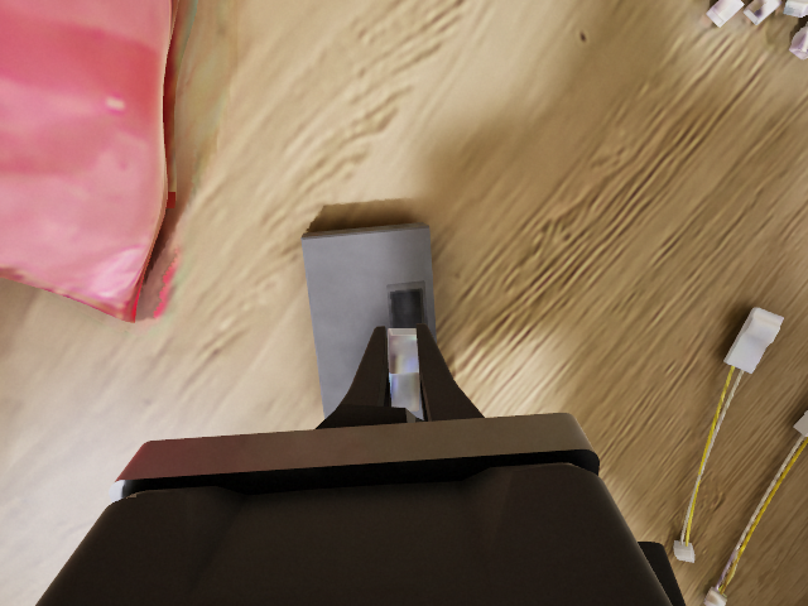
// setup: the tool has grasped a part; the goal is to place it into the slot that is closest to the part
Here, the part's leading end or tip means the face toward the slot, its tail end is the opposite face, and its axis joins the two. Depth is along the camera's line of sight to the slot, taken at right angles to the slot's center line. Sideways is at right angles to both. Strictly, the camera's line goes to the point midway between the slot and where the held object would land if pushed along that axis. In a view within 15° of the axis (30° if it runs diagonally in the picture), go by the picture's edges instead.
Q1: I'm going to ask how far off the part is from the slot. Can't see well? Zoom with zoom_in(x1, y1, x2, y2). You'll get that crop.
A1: zoom_in(290, 270, 500, 480)
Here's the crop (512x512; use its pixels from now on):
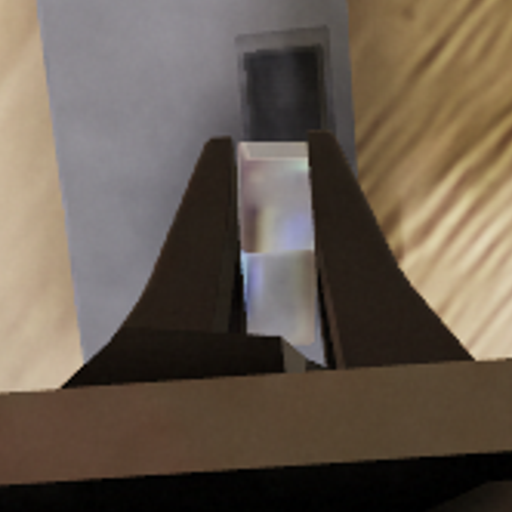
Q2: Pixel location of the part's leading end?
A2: (273, 233)
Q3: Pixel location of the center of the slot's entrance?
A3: (290, 139)
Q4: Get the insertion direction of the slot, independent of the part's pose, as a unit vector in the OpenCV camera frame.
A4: [-0.14, -0.24, 0.96]
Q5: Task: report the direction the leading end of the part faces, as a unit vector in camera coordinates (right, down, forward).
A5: [-0.12, -0.27, 0.96]
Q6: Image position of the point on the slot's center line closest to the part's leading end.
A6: (308, 174)
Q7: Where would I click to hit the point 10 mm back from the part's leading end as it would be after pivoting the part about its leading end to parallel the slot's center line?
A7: (284, 262)
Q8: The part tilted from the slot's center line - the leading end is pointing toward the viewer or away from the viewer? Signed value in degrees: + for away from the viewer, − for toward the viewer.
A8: -1
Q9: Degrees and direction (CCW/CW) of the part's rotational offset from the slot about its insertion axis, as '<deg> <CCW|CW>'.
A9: 6 CW
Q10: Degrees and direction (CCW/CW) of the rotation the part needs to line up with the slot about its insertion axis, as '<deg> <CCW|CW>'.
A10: 6 CCW
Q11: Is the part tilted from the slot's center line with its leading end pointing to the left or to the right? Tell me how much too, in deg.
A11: right, 2°
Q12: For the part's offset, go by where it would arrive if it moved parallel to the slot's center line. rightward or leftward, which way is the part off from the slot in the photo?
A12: leftward
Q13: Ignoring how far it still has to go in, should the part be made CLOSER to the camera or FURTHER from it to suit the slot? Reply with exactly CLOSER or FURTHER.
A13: CLOSER
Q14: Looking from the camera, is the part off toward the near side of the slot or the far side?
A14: Far side
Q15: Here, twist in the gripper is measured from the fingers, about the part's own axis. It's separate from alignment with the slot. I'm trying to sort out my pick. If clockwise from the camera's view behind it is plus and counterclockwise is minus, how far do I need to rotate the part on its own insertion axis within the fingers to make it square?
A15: -6°
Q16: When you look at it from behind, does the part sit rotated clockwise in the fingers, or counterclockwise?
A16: clockwise
